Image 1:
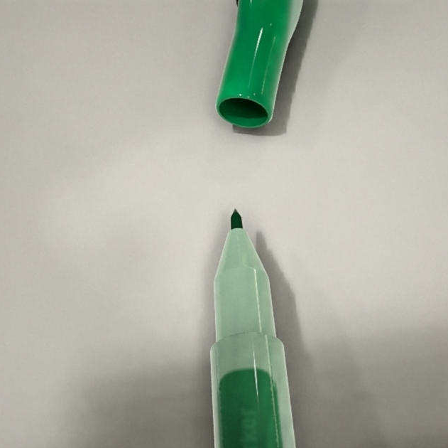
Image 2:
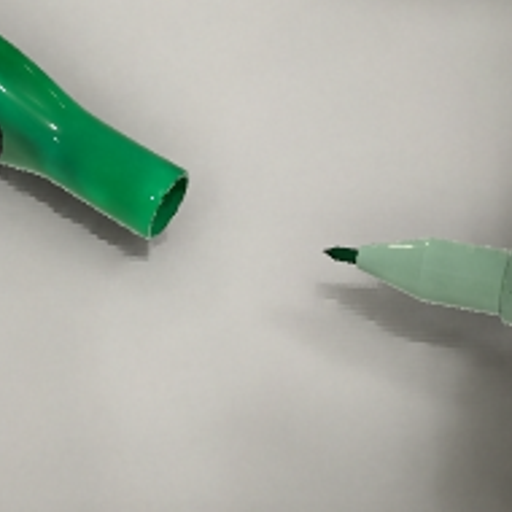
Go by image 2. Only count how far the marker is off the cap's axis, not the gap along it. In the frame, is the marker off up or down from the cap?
up

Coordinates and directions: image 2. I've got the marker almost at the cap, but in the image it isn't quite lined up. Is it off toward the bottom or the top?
top

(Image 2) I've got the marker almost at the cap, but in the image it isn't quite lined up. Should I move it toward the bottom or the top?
bottom

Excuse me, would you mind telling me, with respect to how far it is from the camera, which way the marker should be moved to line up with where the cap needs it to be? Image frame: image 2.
Farther from the camera

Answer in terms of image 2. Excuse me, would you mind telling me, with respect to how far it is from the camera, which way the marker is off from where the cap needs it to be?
Too near the camera

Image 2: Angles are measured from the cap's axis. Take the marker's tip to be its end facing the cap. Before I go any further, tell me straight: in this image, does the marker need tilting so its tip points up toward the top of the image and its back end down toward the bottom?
Yes

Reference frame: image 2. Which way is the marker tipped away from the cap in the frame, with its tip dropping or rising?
dropping

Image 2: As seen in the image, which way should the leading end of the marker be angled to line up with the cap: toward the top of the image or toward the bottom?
top
